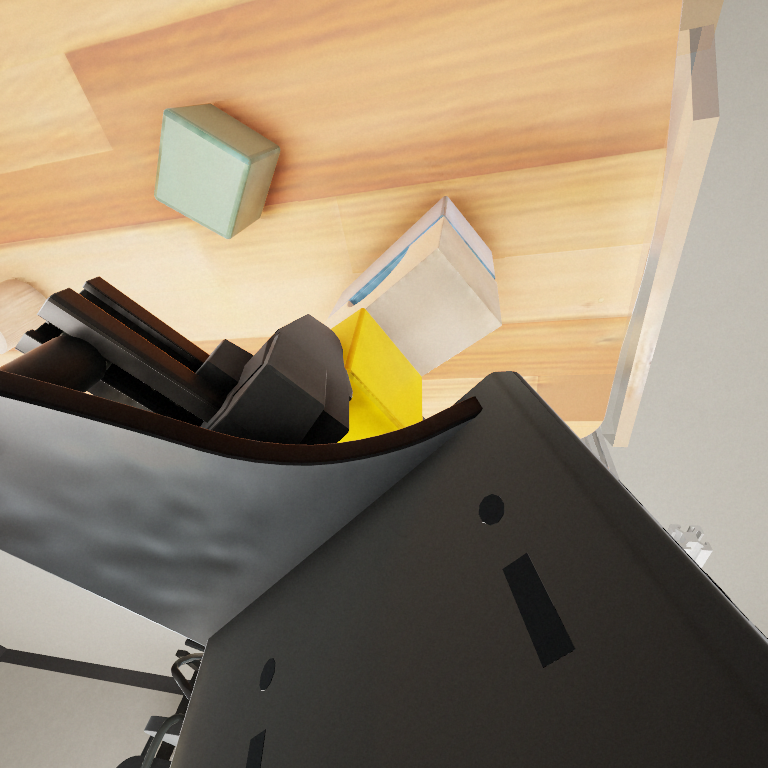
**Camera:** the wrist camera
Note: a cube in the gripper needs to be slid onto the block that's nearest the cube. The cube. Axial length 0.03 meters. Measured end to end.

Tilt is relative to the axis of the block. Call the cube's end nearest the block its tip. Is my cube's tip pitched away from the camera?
Yes.
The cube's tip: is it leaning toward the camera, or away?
away
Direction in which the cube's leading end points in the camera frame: [0.07, -0.60, 0.80]
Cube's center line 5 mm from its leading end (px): (354, 376)
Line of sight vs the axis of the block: 34°
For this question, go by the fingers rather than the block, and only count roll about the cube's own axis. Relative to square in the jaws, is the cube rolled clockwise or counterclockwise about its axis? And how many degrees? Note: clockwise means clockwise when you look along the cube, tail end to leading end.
8° clockwise
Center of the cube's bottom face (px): (356, 366)
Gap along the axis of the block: 12 mm
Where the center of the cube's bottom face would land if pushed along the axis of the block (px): (365, 344)
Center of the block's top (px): (392, 346)
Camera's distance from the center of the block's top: 12.3 cm
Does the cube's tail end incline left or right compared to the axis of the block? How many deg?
5° right
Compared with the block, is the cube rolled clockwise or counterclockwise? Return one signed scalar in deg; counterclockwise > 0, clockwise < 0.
-7
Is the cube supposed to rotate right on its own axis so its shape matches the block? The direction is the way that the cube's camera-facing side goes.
No
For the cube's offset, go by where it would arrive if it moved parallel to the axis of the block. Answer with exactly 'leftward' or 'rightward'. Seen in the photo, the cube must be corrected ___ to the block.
rightward
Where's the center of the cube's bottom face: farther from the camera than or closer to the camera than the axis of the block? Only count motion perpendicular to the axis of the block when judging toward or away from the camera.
Farther
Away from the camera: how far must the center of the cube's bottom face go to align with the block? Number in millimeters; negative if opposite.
-2
